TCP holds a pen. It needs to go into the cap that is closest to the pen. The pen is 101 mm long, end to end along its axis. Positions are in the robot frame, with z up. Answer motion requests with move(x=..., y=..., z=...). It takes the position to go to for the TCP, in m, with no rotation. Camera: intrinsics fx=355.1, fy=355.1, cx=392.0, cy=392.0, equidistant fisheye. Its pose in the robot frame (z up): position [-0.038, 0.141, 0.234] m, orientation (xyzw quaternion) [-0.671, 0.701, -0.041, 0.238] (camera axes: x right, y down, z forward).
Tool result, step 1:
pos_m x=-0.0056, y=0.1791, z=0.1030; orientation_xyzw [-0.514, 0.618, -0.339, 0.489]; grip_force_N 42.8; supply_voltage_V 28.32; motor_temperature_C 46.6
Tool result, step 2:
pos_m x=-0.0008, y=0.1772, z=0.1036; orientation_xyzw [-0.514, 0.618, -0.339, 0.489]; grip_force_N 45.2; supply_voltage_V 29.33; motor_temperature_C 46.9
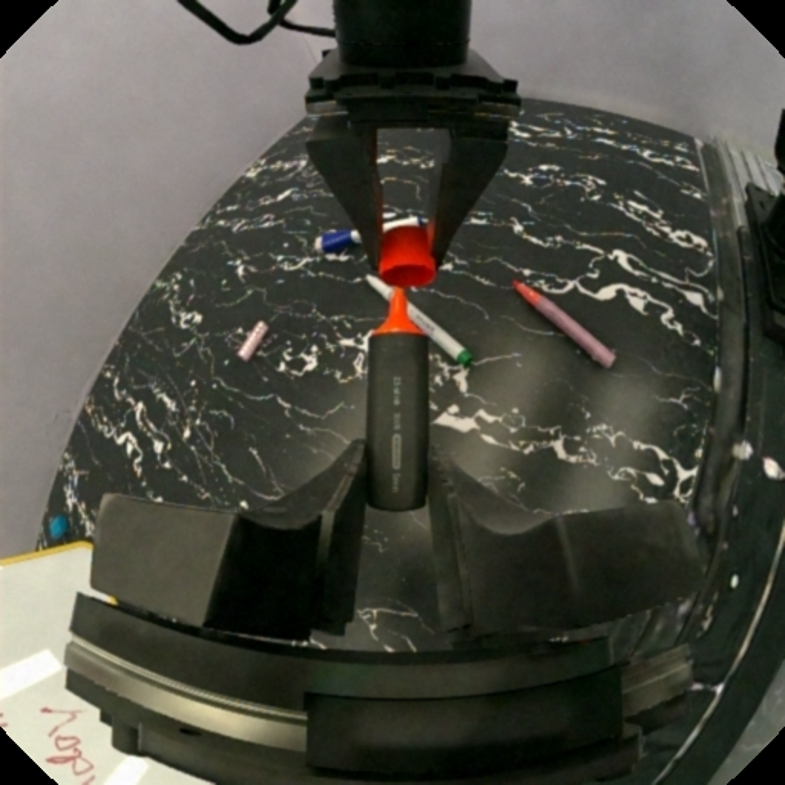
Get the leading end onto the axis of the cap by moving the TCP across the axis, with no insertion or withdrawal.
move(x=-0.0007, y=0.1726, z=0.1043)
